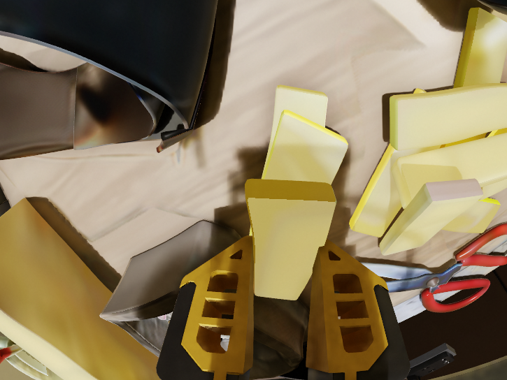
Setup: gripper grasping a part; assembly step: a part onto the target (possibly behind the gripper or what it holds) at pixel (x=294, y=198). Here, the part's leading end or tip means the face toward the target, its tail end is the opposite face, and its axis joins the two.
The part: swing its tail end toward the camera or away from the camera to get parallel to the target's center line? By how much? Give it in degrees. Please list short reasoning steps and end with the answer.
Leading end at (283, 248)
10 mm back along its center line: (283, 266)
If it were straight, that would be at (284, 264)
The difference has a component of 3.0 px away from the camera
At about 1.36 px/mm, that's 3.0 / 1.36 = 2.2 mm
Its tail end leans asin(2.2 / 10) = 13° that way, so its leading end points toward the camera
Final answer: toward, 13°
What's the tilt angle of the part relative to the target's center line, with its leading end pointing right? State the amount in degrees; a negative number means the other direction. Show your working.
Leading end at (283, 248)
10 mm back along its center line: (283, 266)
If it were straight, that would be at (284, 264)
The difference has a component of 2.1 px left
At about 2.16 px/mm, that's 2.1 / 2.16 = 1.0 mm
Its tail end leans asin(1.0 / 10) = 6° that way, so its leading end points right
Final answer: 6
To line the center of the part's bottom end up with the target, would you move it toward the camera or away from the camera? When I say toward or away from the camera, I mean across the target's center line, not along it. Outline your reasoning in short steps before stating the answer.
Leading end at (283, 248), target at (294, 198)
Gap along the axis ≈ 11.8 mm
Pushed straight on, it lands at (281, 231)
Its miss has a component of 31.0 px away from the camera
Scale that way ≈ 1.53 px/mm
Offset = 31.0 / 1.53 = 20.3 mm
Final answer: toward
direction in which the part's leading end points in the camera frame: [0.01, -0.72, 0.70]
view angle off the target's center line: 37°
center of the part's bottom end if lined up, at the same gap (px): (297, 214)
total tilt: 14°
